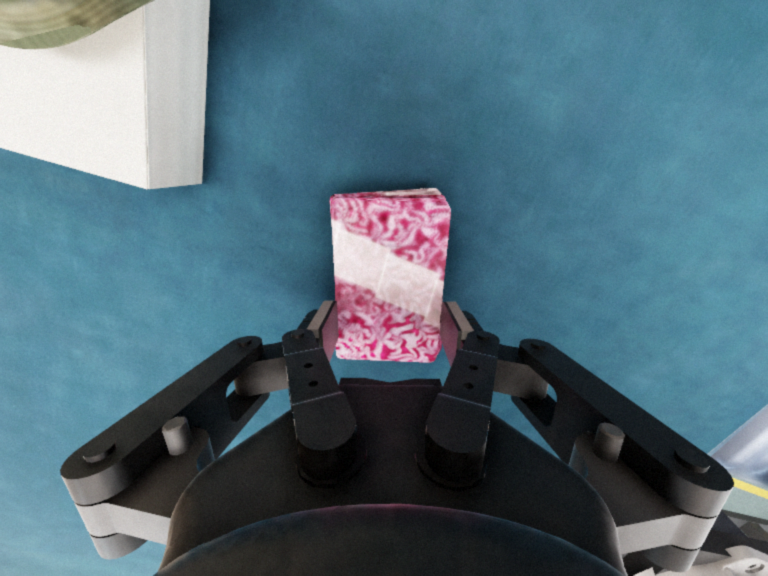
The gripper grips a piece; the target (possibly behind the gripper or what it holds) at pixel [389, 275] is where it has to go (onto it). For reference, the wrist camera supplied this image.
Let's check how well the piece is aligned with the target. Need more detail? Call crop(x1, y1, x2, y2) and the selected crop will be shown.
crop(240, 170, 480, 410)
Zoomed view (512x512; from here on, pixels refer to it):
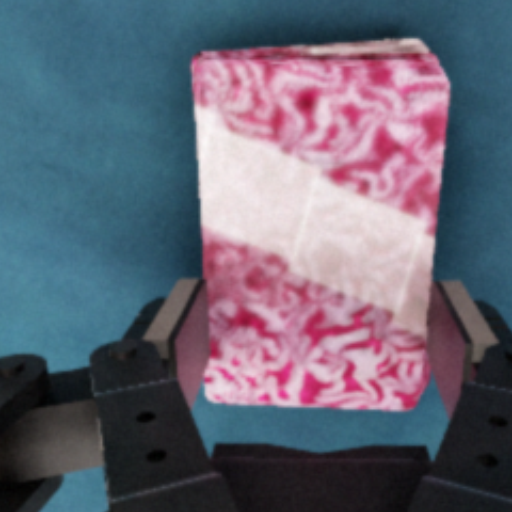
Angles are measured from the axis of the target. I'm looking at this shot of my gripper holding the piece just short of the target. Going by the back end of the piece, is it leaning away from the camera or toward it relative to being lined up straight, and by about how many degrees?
Toward the camera, 7°
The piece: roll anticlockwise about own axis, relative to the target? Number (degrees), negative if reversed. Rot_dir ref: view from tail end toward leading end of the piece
0
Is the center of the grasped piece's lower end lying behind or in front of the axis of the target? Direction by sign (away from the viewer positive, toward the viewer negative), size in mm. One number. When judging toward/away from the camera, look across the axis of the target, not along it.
0.4
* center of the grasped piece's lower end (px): (319, 237)
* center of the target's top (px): (319, 224)
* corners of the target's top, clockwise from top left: (192, 57), (438, 48), (422, 359), (224, 365)
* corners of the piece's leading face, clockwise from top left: (192, 58), (440, 50), (428, 390), (218, 393)
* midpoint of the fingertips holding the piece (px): (319, 319)
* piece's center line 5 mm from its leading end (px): (319, 242)
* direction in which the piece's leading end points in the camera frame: [0.02, -0.29, 0.96]
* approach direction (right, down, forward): [0.00, -0.40, 0.92]
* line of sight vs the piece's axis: 15°
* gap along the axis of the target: 7.8 mm
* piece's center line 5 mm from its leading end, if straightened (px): (319, 245)
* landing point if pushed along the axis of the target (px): (318, 226)
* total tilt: 7°
